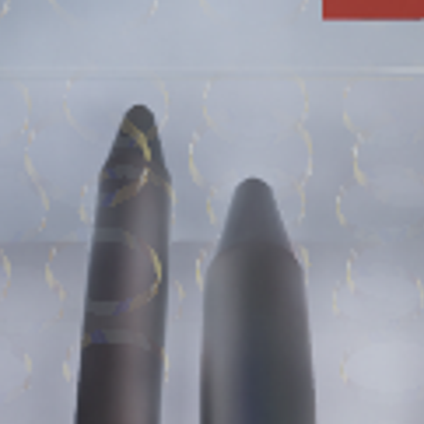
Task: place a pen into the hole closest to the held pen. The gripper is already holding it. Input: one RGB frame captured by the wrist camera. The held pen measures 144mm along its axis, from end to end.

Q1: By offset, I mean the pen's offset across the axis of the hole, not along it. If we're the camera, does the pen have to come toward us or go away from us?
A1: away from us

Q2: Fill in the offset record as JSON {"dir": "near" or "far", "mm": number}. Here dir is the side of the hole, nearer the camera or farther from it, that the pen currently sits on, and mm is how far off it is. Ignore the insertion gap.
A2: {"dir": "near", "mm": 1.7}
